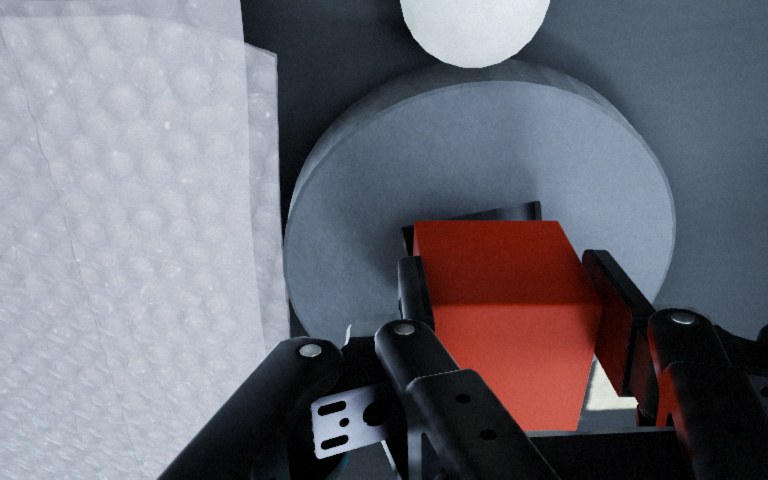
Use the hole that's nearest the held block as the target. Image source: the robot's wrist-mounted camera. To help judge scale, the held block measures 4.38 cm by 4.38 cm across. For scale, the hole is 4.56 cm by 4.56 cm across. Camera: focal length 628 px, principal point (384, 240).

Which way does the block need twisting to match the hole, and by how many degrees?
Counterclockwise, 13.1°
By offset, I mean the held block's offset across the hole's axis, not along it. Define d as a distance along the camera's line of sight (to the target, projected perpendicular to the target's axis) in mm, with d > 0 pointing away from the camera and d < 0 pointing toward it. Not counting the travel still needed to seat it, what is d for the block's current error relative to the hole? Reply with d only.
-5
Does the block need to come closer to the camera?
No.
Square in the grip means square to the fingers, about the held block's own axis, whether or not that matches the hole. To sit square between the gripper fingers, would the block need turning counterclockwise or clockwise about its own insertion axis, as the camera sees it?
Counterclockwise
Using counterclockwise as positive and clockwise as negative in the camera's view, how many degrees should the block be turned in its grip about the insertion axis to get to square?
+2.4°
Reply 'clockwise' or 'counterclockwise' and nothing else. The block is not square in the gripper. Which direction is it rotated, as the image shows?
clockwise
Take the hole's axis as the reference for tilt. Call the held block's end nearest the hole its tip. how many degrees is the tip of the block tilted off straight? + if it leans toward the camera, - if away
-3.7°
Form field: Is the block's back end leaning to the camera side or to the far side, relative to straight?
The back end leans 3.7° to the camera side.
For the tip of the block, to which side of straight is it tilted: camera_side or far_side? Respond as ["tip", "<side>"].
["tip", "far_side"]
